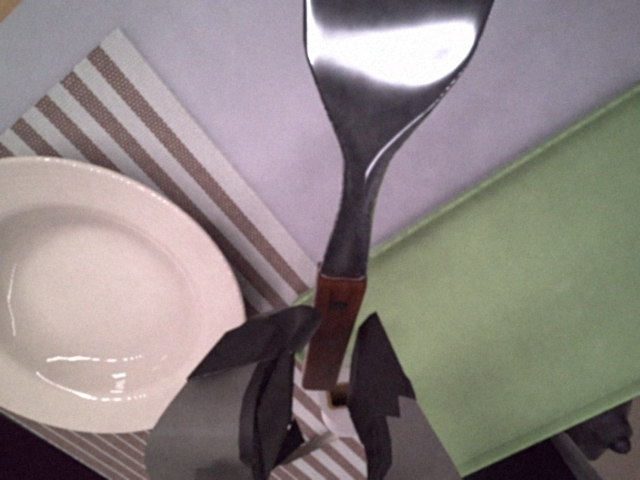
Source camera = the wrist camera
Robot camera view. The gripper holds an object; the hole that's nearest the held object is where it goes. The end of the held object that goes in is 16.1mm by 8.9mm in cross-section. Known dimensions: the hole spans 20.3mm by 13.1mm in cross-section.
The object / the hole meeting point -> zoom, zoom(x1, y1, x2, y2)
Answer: zoom(210, 270, 420, 480)
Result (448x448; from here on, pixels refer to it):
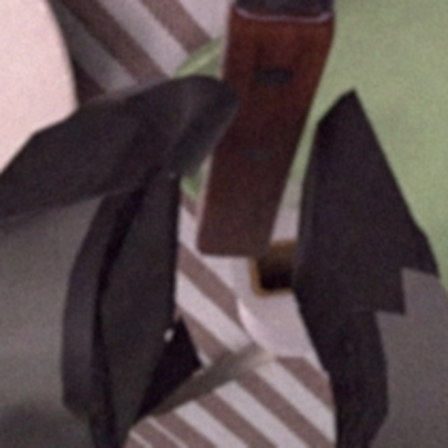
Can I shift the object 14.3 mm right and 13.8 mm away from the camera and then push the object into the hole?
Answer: Not yet. Tilt the object's tail end 7° left and 3° away from the camera, pivoting on its leading end. Roll it 6° counterclockwise, as seen from its tail end. Then make that move, and guide it straight in.
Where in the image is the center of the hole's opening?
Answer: [289, 266]
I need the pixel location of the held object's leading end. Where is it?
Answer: [230, 239]
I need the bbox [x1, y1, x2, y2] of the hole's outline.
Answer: [254, 240, 326, 293]
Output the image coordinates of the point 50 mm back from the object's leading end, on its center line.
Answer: [249, 153]
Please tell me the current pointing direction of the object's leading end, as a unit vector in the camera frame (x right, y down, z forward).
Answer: [-0.07, 0.61, 0.79]
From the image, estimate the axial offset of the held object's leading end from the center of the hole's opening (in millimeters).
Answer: 69.7 mm
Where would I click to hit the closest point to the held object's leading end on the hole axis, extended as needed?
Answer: [287, 173]
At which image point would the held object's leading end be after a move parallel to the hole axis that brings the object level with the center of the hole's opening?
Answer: [247, 320]
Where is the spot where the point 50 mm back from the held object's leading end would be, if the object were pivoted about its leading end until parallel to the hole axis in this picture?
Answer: [211, 140]
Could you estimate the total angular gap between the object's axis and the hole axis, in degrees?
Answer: 8°
